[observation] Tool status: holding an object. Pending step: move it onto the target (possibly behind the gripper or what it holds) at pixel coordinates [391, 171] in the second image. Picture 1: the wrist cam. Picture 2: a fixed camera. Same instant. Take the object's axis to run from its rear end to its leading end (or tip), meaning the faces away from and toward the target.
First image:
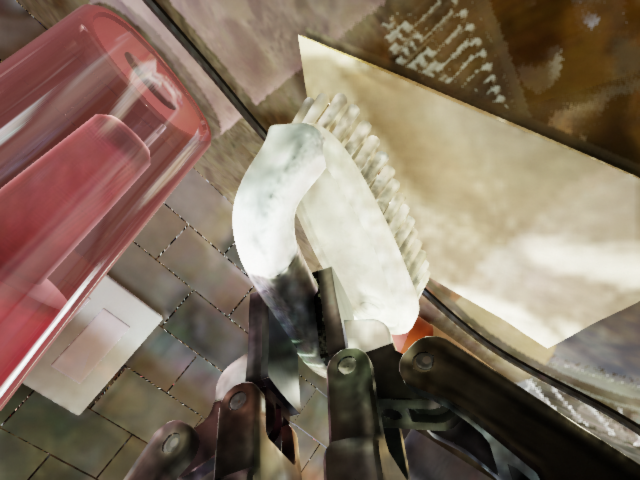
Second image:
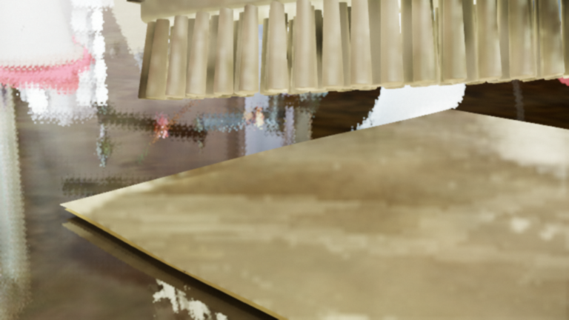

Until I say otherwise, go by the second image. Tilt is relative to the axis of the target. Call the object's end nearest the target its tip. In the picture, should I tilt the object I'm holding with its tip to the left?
Yes

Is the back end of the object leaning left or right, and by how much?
Left, 5°

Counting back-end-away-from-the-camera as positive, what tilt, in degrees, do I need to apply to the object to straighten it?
-12 degrees

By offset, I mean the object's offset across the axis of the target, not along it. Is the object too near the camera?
Yes

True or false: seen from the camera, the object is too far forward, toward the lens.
True

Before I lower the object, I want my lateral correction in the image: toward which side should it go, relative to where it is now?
The right.
